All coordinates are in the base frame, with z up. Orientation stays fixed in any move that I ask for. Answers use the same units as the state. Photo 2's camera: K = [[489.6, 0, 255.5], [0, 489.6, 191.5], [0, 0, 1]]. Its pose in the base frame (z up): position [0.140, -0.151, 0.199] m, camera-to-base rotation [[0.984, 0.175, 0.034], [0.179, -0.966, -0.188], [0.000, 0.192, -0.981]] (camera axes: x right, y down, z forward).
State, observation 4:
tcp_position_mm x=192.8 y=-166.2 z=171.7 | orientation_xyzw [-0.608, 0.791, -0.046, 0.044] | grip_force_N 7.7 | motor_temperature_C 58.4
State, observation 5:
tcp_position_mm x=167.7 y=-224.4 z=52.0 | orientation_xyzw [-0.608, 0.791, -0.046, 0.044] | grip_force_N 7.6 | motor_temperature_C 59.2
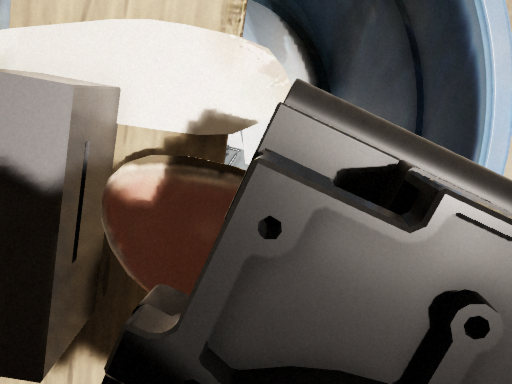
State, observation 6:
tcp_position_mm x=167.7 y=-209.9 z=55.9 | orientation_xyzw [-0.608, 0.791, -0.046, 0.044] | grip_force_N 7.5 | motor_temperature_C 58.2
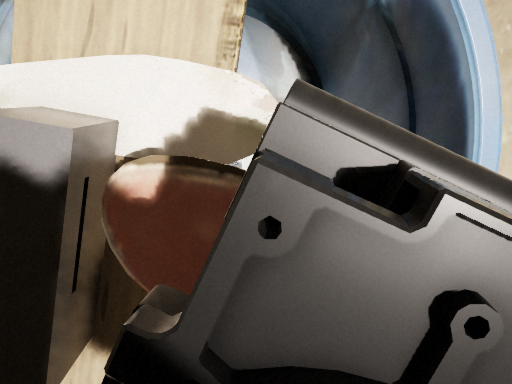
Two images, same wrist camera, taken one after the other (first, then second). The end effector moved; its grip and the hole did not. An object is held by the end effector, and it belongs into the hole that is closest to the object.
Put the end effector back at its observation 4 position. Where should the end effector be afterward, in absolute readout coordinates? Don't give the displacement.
x=192.8 y=-166.2 z=171.7
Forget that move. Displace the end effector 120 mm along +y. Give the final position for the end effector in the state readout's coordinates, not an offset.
x=167.7 y=-89.9 z=55.9
